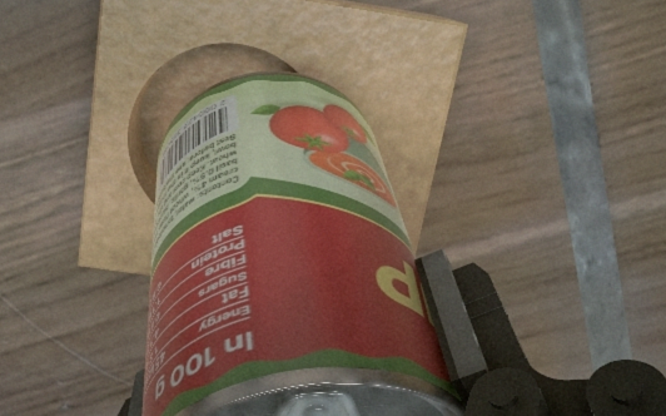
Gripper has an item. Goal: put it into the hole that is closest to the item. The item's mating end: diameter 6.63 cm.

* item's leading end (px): [267, 157]
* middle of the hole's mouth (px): [227, 143]
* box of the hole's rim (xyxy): [128, 43, 326, 235]
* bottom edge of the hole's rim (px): [229, 236]
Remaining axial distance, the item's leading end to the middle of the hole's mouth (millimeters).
Unclear from nearly end-on: probably 14 to 38 mm. A look from the side would settle it.
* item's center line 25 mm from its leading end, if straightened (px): [267, 181]
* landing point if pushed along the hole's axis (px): [266, 140]
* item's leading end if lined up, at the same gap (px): [224, 160]
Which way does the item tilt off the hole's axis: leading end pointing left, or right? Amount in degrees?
4 degrees left
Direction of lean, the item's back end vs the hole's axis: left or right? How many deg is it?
4 degrees right
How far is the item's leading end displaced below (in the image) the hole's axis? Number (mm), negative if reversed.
-0.9
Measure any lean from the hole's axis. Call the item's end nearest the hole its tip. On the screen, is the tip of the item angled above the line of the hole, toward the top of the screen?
Yes
